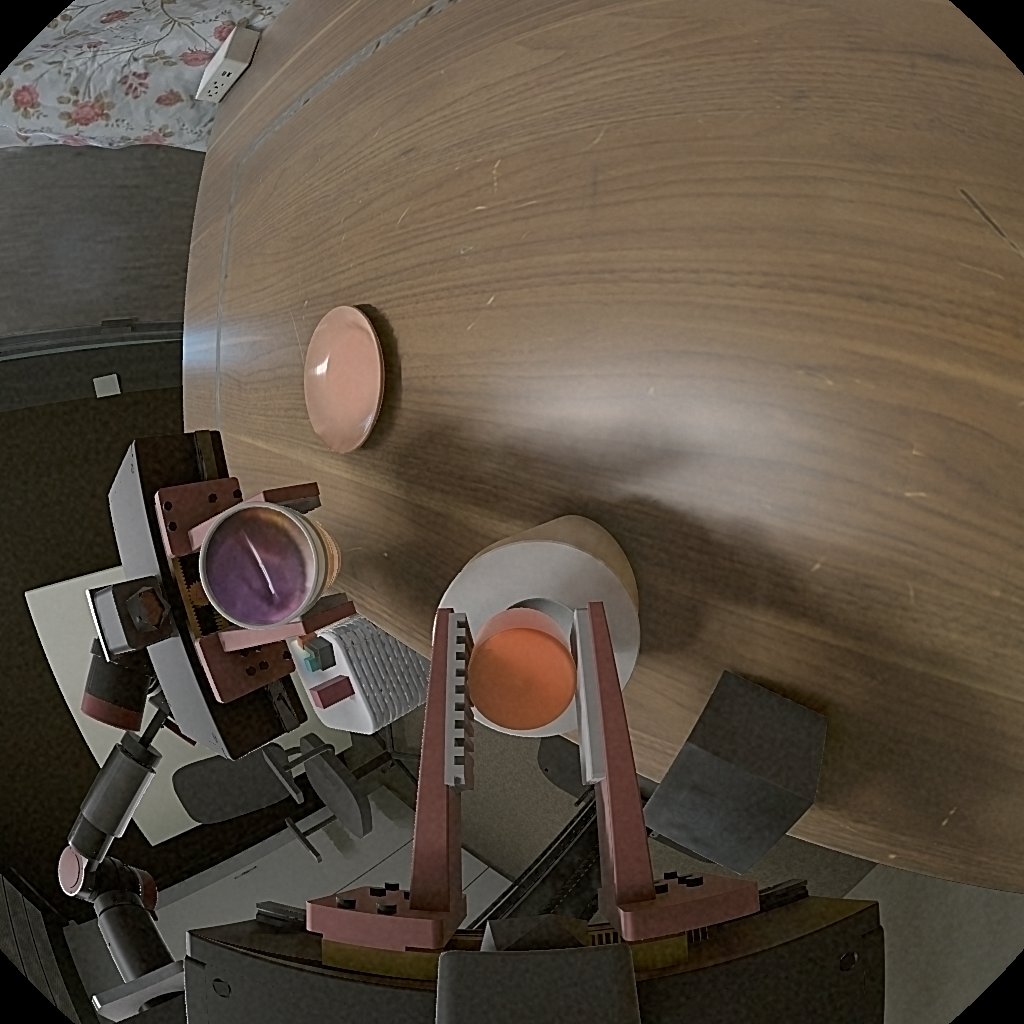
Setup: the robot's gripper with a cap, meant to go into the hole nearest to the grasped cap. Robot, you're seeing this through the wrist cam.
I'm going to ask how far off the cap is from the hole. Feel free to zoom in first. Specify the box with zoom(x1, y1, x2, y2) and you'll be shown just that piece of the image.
zoom(370, 460, 620, 710)
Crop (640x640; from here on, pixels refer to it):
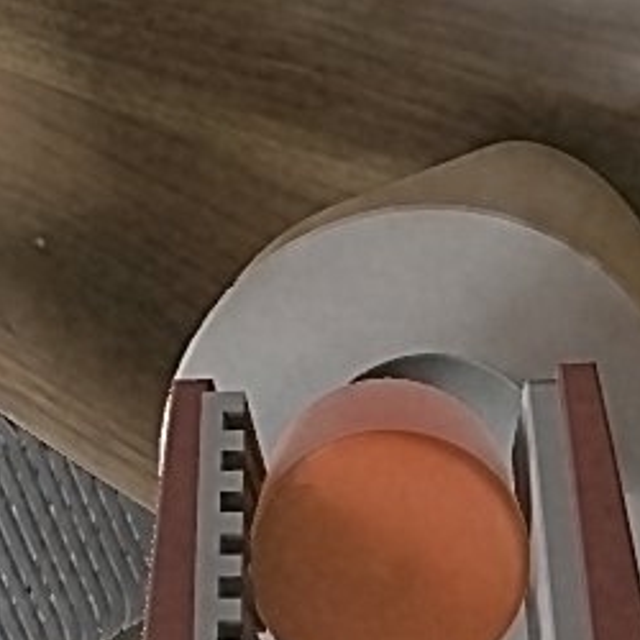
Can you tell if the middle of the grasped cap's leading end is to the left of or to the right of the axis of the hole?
Left
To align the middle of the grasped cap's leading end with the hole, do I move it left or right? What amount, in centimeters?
Right, 0.54 cm
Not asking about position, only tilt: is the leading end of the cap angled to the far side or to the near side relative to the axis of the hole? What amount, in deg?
Far side, 1 degree
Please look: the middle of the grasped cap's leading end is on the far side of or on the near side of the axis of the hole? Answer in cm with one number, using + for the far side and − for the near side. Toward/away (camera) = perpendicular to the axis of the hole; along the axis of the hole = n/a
-0.34
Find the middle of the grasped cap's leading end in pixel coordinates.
(386, 495)
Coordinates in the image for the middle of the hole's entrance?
(429, 474)
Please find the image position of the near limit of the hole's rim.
(413, 354)
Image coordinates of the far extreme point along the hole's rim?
(444, 586)
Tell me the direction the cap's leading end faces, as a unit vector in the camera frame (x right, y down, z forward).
[0.01, 0.01, 1.00]
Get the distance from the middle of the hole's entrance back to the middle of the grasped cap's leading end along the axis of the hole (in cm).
1.71 cm
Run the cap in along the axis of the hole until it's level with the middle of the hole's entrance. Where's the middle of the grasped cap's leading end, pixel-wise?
(383, 454)
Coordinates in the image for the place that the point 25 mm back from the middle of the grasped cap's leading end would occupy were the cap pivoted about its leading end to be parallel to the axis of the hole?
(392, 577)
